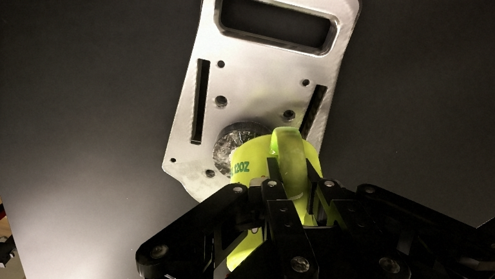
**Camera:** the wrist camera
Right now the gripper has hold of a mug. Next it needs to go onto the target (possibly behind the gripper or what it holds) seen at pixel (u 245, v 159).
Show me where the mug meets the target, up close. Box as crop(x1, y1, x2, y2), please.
crop(180, 49, 410, 279)
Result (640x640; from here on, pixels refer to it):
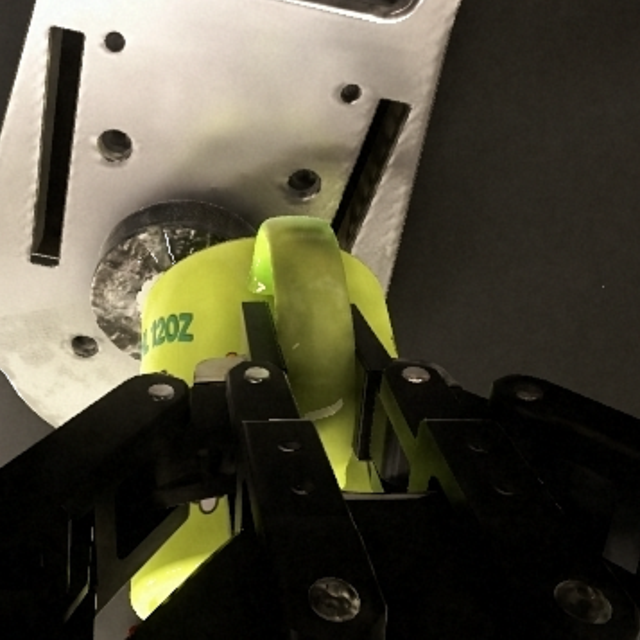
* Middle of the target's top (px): (182, 307)
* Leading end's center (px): (261, 316)
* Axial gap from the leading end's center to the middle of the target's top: 11.3 mm
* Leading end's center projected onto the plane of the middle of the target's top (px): (260, 296)
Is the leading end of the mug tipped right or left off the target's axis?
Left
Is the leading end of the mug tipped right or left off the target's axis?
Left
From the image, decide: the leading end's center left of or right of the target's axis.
Right
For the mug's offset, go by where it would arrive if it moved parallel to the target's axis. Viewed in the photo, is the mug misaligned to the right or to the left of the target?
Right
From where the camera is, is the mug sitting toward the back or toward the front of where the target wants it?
front
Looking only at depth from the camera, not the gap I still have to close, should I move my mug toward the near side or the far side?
Toward the far side.
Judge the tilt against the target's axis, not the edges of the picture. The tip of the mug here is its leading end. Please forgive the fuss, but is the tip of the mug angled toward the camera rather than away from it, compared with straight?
Yes
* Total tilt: 13°
